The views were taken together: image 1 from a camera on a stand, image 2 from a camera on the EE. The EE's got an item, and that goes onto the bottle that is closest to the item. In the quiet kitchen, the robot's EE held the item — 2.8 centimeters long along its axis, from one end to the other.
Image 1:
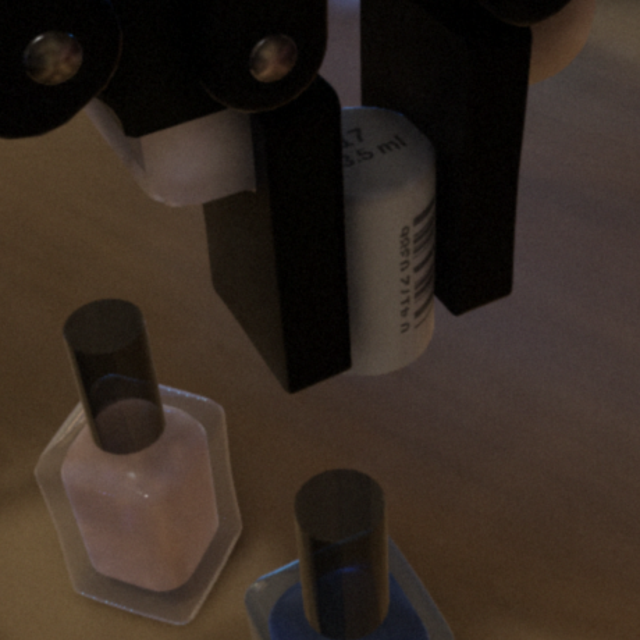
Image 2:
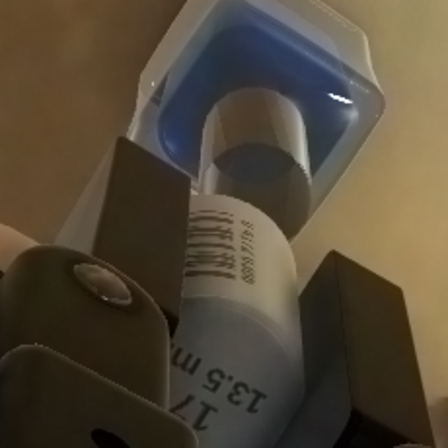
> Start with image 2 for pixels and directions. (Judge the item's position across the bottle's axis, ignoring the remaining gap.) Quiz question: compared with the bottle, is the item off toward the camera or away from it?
Toward it

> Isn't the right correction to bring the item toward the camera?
No
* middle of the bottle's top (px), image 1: (340, 504)
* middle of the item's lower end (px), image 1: (364, 326)
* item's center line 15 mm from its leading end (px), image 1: (362, 234)
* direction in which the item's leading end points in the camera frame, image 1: [-0.01, 0.73, 0.68]
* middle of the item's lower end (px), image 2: (207, 277)
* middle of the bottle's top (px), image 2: (254, 196)
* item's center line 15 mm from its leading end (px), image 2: (206, 335)
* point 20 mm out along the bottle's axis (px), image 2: (255, 256)
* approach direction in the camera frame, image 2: [0.04, -0.26, 0.96]
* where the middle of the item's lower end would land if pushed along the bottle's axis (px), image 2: (214, 177)
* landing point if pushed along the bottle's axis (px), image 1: (370, 487)

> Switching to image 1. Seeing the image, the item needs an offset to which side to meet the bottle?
The left

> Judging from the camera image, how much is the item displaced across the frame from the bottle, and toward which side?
4 mm toward the right
